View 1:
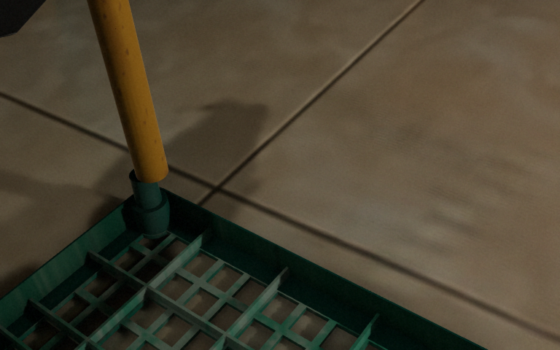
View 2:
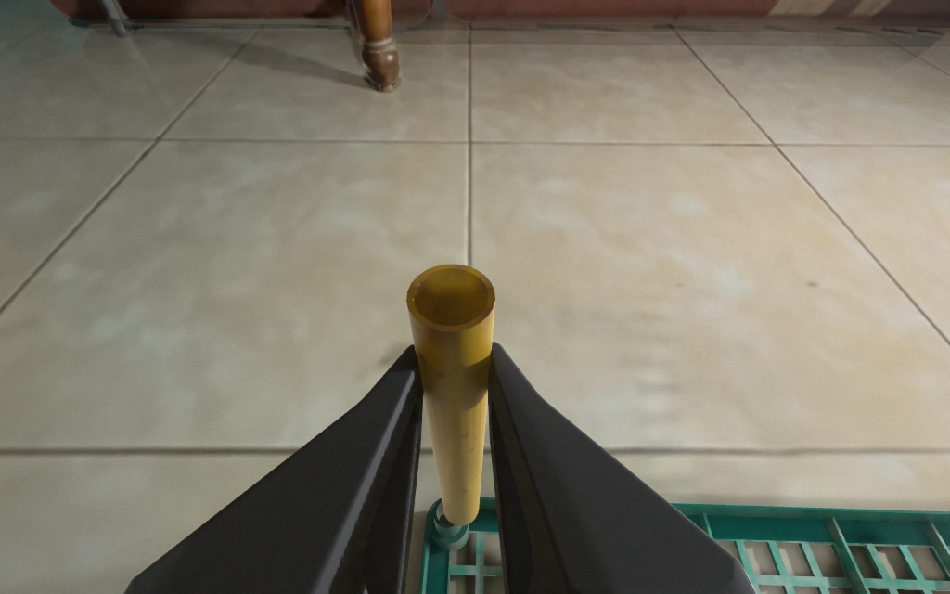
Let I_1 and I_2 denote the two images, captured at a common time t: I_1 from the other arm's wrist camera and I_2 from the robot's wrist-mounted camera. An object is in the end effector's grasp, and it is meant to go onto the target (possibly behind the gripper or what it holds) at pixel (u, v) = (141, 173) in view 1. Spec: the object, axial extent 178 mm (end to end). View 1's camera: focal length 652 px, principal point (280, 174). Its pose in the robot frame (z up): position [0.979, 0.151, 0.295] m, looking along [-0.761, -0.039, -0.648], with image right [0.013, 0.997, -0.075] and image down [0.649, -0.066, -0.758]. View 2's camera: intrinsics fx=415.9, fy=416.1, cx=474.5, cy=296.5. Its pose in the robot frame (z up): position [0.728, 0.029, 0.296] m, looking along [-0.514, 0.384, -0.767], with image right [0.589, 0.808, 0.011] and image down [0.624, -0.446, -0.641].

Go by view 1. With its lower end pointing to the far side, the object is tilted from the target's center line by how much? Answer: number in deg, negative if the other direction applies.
0

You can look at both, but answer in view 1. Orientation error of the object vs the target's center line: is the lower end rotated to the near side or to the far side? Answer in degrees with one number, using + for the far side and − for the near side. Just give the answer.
0

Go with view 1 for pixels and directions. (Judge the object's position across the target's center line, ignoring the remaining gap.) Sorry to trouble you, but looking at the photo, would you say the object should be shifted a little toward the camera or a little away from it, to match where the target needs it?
away

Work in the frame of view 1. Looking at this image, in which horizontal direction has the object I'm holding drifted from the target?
To the right.

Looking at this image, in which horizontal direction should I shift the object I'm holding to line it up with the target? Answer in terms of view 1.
To the left.

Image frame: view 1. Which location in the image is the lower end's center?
(152, 172)

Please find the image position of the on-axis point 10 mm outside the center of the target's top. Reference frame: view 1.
(138, 161)

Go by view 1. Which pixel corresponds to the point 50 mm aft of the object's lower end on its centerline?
(134, 103)

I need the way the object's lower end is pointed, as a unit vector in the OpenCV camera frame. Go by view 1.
[0.07, 0.76, 0.65]

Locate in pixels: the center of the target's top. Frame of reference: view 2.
(447, 511)

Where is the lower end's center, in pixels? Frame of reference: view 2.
(461, 506)

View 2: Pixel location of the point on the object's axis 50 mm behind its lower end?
(459, 477)

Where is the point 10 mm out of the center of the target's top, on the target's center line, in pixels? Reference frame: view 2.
(446, 507)

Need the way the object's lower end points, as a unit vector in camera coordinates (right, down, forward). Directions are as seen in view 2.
[-0.01, 0.64, 0.76]

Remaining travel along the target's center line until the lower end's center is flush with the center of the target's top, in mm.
2.6 mm

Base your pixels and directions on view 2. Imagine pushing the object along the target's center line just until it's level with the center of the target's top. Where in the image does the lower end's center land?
(461, 507)

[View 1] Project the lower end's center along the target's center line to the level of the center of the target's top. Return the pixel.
(153, 175)
